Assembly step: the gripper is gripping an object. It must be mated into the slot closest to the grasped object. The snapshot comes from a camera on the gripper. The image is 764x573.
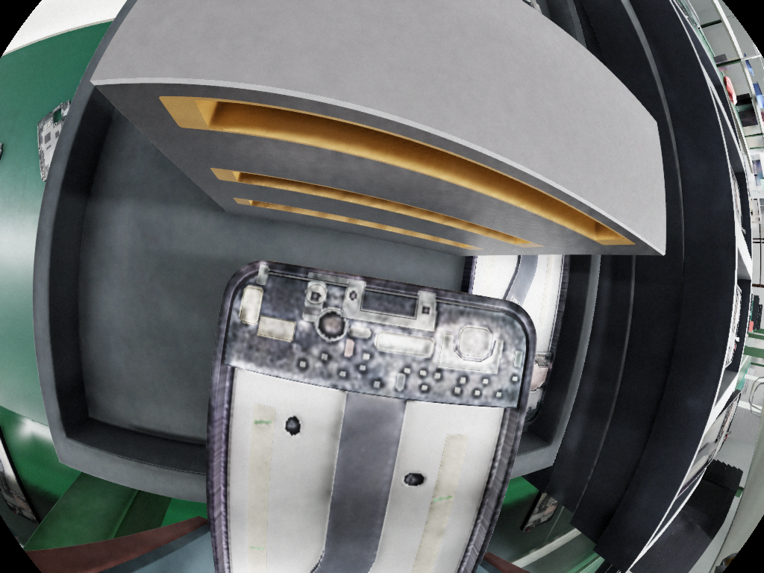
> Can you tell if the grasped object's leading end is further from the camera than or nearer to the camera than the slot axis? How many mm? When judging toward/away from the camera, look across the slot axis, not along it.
1 mm further

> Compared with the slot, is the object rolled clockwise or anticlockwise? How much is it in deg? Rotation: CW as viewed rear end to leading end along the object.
16.5° anticlockwise

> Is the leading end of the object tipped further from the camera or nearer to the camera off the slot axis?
Further

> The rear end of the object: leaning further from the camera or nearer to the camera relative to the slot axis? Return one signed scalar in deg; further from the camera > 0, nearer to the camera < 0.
-10.0
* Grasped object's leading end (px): [388, 282]
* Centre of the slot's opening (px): [402, 209]
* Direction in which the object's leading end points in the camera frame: [0.16, -0.98, 0.15]

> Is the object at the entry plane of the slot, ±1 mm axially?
No
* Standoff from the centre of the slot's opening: 17 mm
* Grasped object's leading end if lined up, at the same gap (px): [390, 282]
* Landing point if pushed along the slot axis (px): [400, 209]
